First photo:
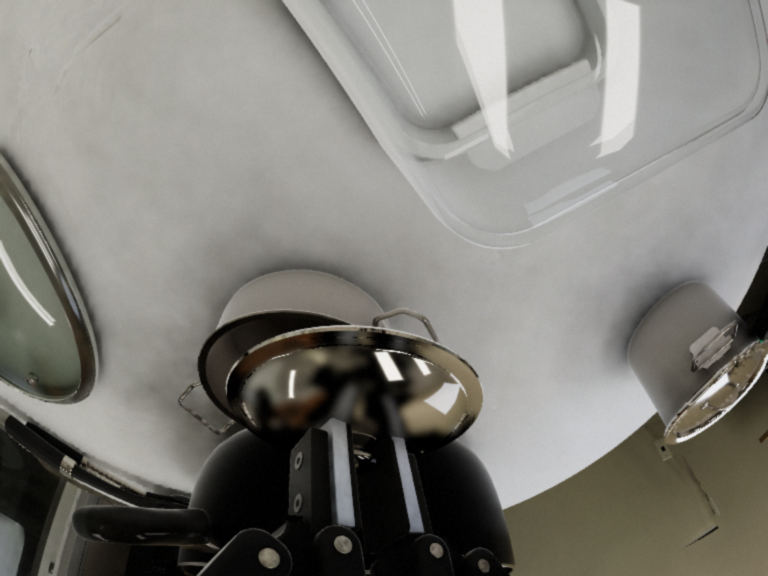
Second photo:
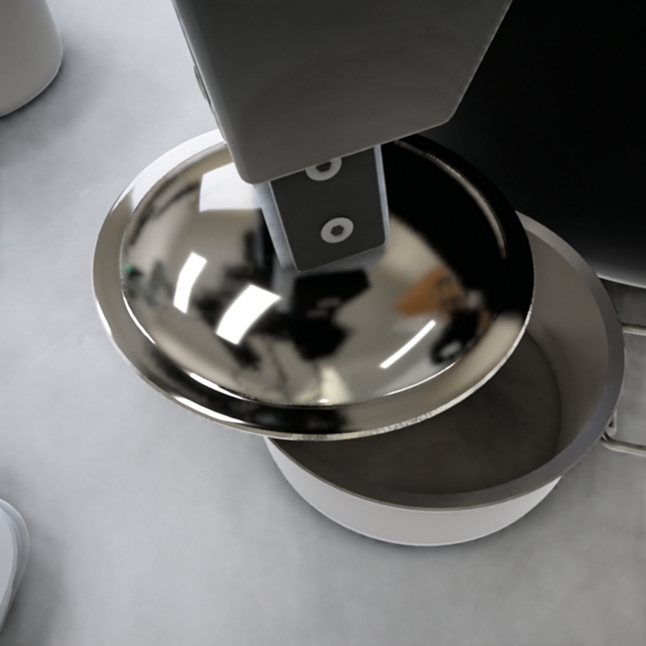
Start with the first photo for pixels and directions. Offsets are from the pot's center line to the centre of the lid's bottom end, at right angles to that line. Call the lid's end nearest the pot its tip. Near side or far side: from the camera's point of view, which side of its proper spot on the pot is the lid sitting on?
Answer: Near side
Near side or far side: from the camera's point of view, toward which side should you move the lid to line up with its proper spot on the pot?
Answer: Far side
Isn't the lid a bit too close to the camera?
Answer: Yes
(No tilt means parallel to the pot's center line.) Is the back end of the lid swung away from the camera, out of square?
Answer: Yes
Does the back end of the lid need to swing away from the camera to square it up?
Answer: No
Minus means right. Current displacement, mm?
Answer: -23 mm
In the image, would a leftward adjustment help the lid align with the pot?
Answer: Yes
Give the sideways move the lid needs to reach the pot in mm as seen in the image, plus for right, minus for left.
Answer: -23 mm
